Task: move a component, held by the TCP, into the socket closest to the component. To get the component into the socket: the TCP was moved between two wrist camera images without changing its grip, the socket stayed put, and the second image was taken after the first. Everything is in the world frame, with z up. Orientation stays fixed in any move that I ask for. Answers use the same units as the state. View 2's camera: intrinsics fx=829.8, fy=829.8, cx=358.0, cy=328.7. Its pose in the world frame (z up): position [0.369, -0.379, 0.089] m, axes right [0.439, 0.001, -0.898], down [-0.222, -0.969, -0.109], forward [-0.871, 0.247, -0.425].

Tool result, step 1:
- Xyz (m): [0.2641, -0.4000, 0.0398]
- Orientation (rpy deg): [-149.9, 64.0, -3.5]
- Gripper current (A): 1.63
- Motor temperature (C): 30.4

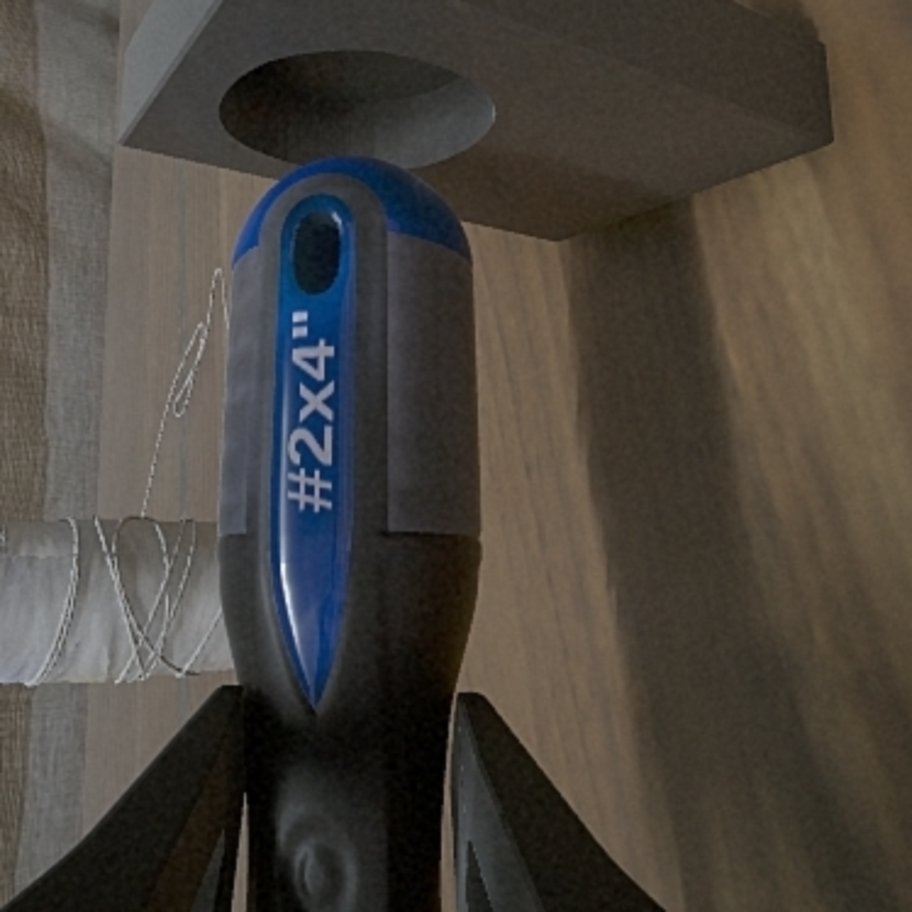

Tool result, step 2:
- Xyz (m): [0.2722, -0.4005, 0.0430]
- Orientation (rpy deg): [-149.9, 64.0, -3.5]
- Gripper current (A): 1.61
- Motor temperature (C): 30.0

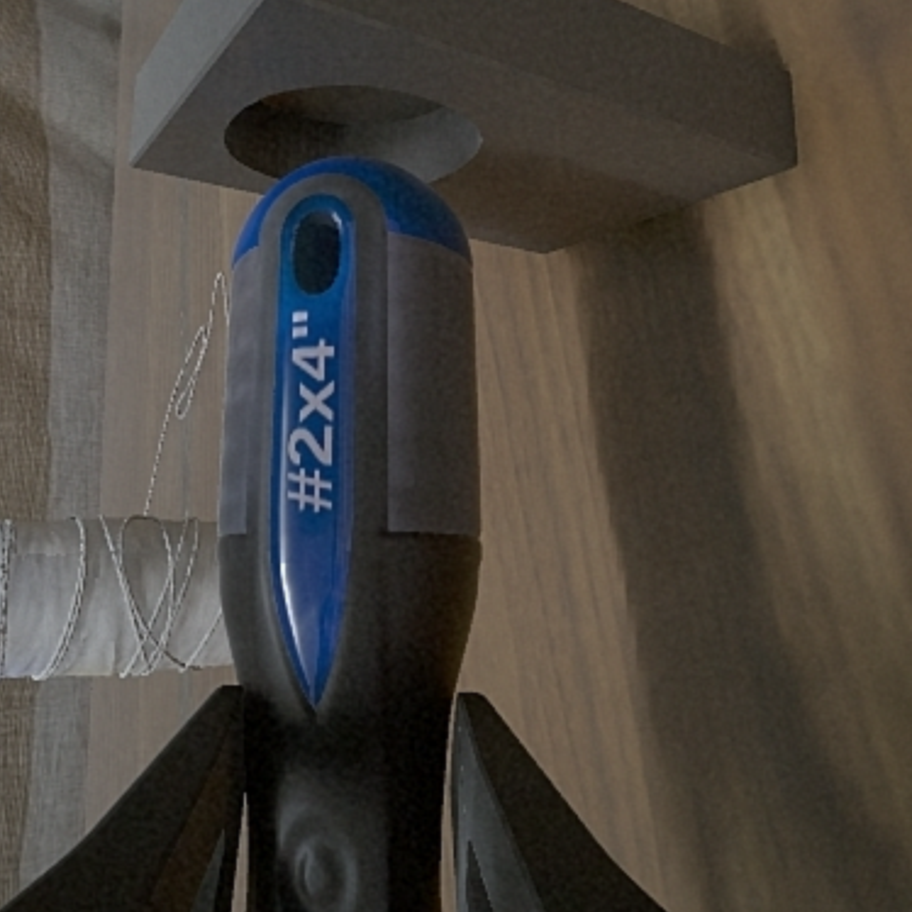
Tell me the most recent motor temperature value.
30.0 C
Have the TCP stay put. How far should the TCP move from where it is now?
[0.0000, 0.0000, 0.0000]
